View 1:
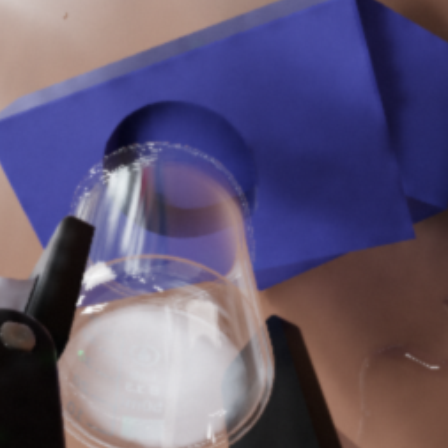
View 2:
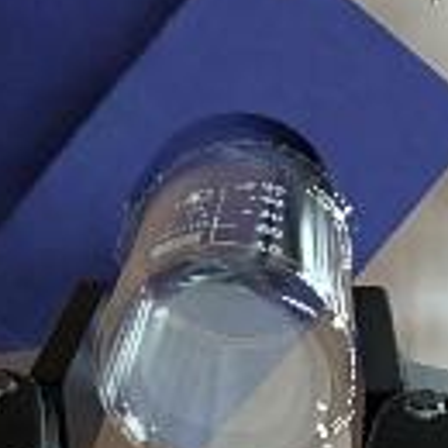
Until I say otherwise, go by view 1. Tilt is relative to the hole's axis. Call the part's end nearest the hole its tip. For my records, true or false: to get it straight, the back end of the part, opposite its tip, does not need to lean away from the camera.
False
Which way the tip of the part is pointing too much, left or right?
It points too much to the left.
